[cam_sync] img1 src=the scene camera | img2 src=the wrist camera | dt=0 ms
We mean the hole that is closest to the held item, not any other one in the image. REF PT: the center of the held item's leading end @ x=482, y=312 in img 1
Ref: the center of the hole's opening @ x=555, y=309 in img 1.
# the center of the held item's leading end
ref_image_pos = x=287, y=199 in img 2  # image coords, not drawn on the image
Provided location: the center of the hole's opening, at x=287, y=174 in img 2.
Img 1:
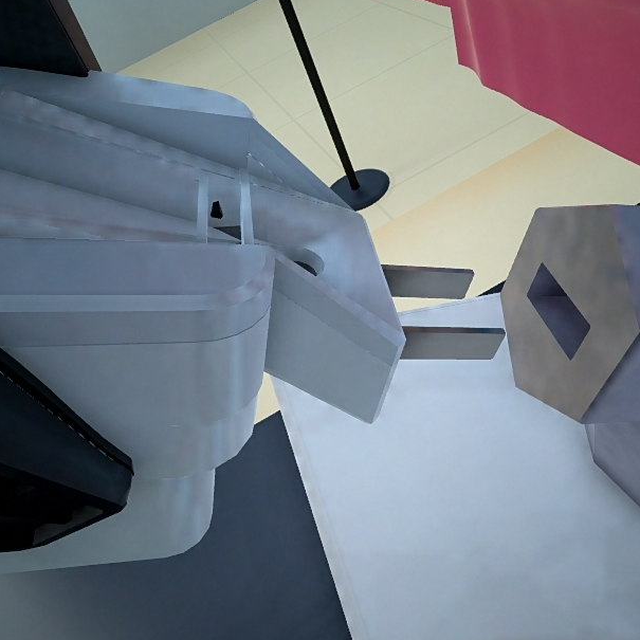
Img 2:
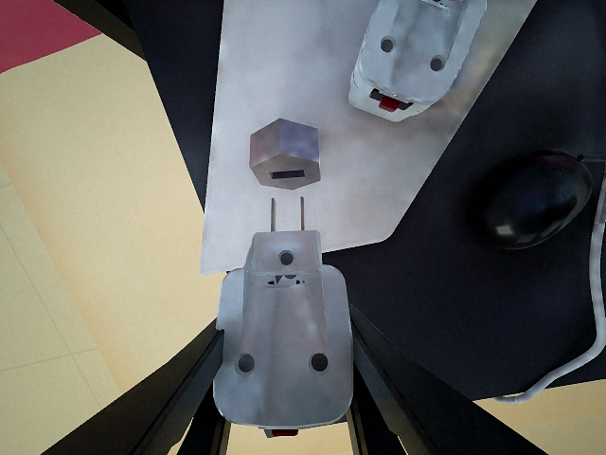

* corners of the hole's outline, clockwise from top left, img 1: x=541, y=261, x=591, y=326, x=570, y=361, x=526, y=295
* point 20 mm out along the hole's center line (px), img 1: x=429, y=308
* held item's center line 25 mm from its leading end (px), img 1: x=308, y=307
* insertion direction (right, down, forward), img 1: [0.96, -0.02, 0.27]
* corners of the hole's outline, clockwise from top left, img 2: x=268, y=172, x=303, y=169, x=304, y=176, x=272, y=179
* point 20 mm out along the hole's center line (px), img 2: x=287, y=216
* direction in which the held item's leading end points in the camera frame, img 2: [-0.02, -0.95, 0.30]
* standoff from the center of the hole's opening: 11.8 mm
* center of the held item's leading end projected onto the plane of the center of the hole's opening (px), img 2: x=287, y=175
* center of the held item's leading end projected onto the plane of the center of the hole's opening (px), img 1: x=554, y=312

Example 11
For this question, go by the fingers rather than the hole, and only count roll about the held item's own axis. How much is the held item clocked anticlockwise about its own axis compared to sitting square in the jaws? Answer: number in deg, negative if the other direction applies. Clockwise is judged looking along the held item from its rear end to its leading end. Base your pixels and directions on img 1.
6

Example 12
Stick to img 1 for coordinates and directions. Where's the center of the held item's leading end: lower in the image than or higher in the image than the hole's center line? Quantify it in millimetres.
0.5 mm lower

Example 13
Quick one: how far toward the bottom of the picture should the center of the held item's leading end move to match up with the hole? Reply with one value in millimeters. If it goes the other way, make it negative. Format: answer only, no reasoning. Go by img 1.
-0.5

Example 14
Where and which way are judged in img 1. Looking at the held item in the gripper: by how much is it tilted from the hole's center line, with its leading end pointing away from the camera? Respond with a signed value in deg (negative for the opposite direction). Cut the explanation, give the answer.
1

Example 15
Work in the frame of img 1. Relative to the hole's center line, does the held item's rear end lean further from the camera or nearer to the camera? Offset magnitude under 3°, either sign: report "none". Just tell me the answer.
none

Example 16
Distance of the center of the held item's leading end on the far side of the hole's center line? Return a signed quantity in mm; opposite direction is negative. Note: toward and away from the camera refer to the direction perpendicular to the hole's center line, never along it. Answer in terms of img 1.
0.3

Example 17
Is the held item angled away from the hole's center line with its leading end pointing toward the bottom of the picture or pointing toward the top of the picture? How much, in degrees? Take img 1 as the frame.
1° down

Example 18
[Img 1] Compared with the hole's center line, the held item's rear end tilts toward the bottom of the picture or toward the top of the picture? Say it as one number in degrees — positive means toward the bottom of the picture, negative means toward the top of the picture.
-1
